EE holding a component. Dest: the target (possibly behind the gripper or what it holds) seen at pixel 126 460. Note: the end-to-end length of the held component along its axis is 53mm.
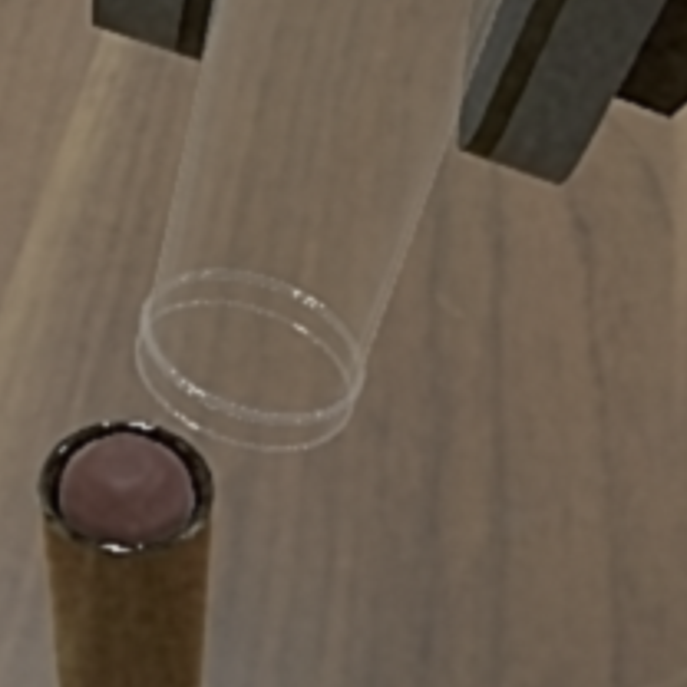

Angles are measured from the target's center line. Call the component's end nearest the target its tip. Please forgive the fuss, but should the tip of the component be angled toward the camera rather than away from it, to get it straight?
No
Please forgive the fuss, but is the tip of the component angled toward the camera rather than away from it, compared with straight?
Yes
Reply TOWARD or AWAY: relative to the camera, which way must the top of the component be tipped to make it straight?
TOWARD
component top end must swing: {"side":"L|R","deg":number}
{"side":"L","deg":10}
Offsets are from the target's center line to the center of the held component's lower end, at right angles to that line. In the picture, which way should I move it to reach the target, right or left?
left
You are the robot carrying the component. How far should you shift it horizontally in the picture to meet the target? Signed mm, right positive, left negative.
-9.6 mm
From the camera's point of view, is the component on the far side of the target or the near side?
The far side
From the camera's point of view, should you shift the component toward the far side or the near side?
The near side
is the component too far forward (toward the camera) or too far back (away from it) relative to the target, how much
too far back, 2.5 mm
